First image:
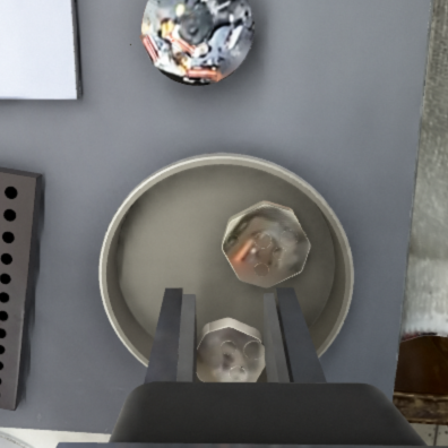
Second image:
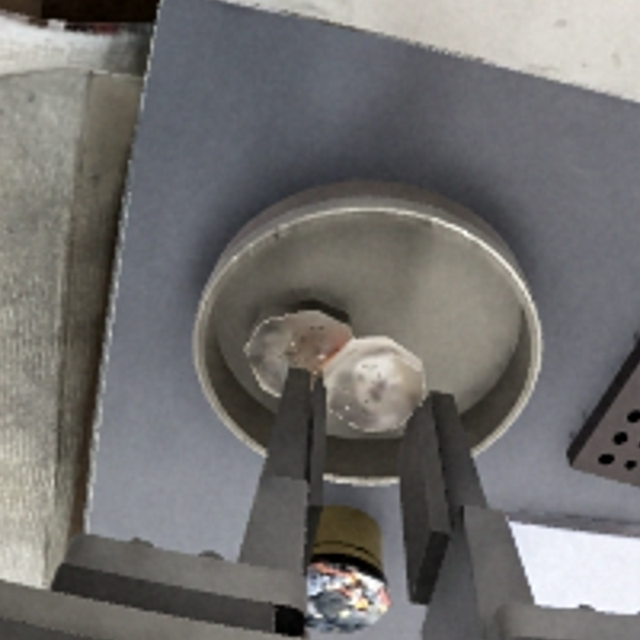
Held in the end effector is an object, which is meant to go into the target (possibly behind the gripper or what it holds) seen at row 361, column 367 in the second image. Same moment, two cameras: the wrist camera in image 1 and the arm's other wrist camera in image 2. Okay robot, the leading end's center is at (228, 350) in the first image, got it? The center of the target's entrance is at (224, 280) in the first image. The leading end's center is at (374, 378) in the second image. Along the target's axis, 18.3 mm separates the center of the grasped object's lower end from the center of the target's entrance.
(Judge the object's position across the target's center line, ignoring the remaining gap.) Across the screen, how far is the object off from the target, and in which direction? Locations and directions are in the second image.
1.3 mm to the right
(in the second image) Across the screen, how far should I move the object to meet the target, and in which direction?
1.3 mm to the left
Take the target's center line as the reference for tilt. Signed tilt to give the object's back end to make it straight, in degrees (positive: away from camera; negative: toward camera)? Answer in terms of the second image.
+4.4°
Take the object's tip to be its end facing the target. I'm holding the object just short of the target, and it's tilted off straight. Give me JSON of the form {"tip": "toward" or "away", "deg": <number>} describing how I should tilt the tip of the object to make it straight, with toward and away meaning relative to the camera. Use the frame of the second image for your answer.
{"tip": "toward", "deg": 4.4}
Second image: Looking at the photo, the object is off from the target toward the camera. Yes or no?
Yes
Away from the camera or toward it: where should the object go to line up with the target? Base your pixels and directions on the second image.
Away from it
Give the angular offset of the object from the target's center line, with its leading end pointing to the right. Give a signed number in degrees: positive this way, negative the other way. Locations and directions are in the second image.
0.1
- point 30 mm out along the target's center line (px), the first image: (225, 333)
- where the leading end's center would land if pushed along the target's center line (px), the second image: (374, 318)
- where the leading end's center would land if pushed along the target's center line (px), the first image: (227, 316)
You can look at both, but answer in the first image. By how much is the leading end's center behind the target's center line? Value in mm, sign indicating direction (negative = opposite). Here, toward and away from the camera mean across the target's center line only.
10.4
